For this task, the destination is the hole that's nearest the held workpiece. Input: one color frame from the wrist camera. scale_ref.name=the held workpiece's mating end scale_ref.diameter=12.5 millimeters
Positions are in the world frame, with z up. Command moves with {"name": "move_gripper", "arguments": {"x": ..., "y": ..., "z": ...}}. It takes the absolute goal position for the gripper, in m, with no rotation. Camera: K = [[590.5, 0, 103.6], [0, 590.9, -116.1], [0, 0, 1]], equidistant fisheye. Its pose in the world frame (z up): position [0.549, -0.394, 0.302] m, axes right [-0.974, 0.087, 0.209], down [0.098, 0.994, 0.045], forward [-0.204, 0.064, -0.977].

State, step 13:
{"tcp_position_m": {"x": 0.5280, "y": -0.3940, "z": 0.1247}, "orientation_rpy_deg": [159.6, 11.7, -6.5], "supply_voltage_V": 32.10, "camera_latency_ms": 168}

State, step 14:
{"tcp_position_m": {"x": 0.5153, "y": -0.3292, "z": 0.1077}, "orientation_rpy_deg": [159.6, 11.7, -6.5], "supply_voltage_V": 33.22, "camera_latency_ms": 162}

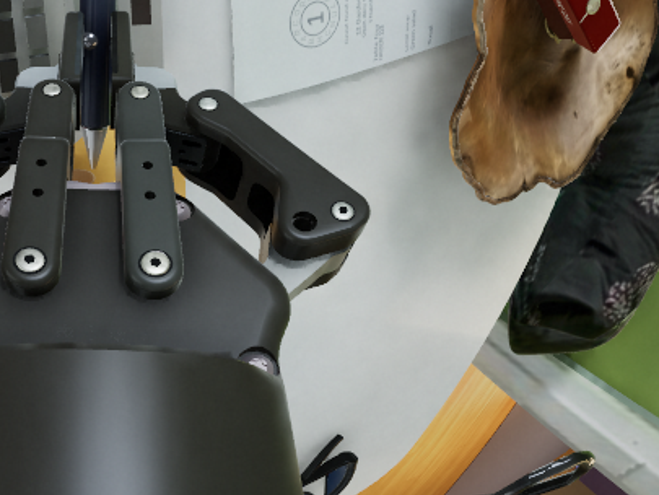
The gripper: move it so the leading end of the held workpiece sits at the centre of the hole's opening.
{"name": "move_gripper", "arguments": {"x": 0.5223, "y": -0.3233, "z": 0.1038}}
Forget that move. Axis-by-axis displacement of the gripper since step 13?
{"x": -0.0127, "y": 0.0648, "z": -0.0170}
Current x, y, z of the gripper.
{"x": 0.5153, "y": -0.3292, "z": 0.1077}
